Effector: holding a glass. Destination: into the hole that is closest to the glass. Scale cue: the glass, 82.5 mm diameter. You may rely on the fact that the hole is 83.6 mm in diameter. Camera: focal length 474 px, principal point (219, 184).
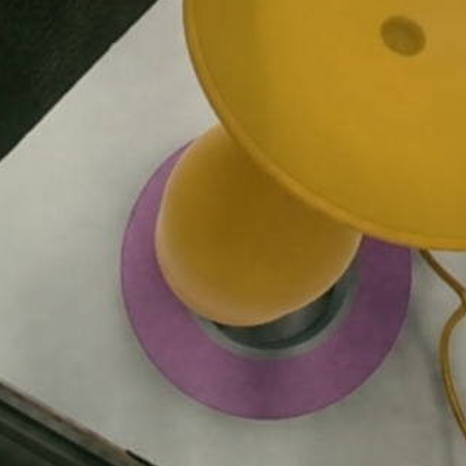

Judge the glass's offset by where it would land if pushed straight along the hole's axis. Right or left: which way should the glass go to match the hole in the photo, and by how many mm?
Right, 16.3 mm
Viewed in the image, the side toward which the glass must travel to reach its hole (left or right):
Right
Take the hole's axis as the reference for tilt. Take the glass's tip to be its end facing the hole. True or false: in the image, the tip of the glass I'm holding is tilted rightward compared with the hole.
False
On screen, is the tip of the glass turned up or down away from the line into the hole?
down
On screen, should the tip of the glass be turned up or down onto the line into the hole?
up
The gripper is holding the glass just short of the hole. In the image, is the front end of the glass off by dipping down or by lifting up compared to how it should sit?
down
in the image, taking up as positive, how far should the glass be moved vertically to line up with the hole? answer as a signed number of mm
-13.1 mm
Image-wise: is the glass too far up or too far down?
Too far up
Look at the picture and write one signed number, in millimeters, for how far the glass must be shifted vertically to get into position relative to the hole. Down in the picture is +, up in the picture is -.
+13.1 mm
